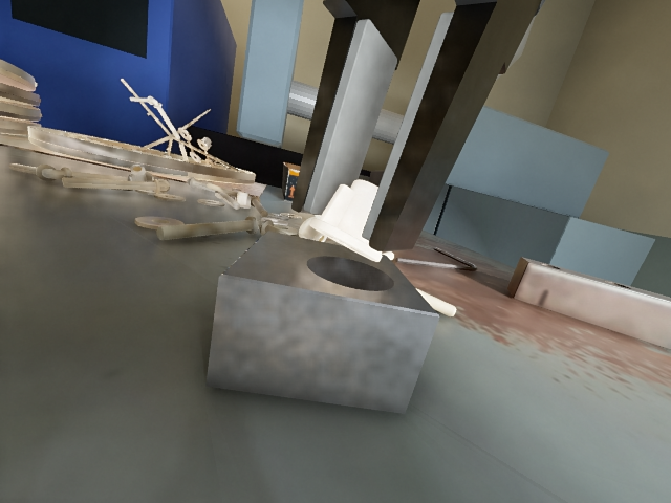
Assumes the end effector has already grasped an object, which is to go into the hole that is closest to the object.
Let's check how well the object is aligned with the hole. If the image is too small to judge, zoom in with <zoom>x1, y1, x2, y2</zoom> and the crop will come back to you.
<zoom>230, 140, 440, 350</zoom>
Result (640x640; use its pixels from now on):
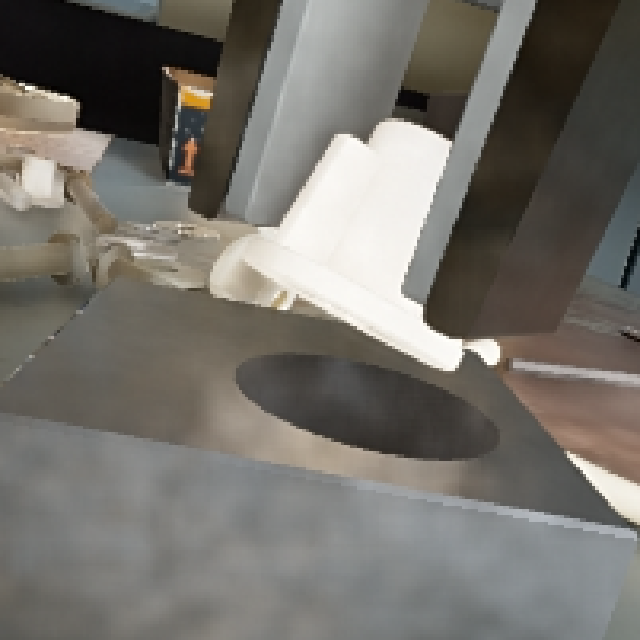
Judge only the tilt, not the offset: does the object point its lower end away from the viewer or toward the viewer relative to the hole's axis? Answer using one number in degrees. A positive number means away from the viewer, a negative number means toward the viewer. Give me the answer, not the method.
-15
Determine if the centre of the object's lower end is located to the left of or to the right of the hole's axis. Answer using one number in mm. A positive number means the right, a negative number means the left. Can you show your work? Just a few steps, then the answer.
Lower end at (345, 316), hole at (367, 399)
Gap along the axis ≈ 8.0 mm
Pushed straight in, it lands at (327, 390)
Its miss has a component of 40.3 px to the left
Scale that way ≈ 9.74 px/mm
Offset = 40.3 / 9.74 = 4.1 mm
Final answer: -4.1
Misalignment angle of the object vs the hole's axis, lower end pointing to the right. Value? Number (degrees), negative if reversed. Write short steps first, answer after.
Lower end at (345, 316)
10 mm back along its center line: (393, 228)
If it were straight, that would be at (369, 217)
The difference has a component of 25.5 px to the right
At about 10.14 px/mm, that's 25.5 / 10.14 = 2.5 mm
Its tail end leans asin(2.5 / 10) = 14° that way, so its lower end points to the left
Final answer: -14
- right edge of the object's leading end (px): (451, 373)
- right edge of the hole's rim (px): (499, 433)
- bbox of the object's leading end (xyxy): [241, 257, 451, 372]
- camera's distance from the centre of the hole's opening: 8.1 cm
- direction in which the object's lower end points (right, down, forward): [-0.48, 0.88, -0.01]
